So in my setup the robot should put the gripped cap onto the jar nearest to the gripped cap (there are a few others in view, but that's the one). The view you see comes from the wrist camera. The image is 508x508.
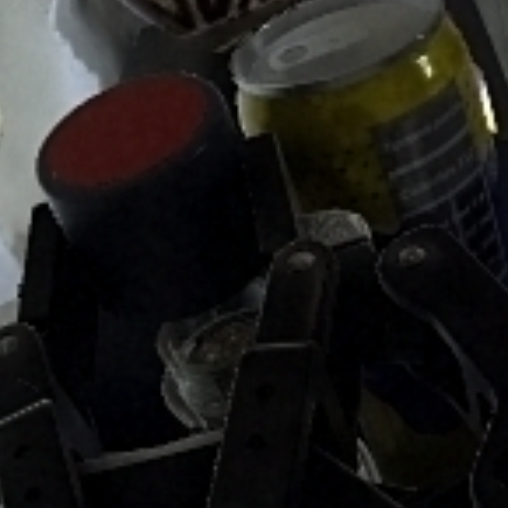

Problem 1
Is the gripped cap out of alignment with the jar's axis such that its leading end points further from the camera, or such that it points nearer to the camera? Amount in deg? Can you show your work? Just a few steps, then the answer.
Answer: If it were straight, the gripped cap would be seen about 60° from end-on
It's seen about 52° from end-on
Its tail end leans 60 - 52 = 8° nearer to the camera, so its leading end points further from the camera
Final answer: Further, 8 degrees
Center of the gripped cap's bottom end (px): [182, 248]
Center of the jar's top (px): [221, 322]
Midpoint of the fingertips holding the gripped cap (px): [167, 198]
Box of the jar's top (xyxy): [156, 277, 288, 371]
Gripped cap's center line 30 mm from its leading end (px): [132, 143]
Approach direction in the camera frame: [0.38, 0.79, 0.48]
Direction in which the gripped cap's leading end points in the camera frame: [0.35, 0.71, 0.61]
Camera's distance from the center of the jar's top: 22.4 cm
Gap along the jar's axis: 24.1 mm
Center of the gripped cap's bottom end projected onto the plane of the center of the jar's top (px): [221, 330]
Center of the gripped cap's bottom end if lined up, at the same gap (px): [182, 241]
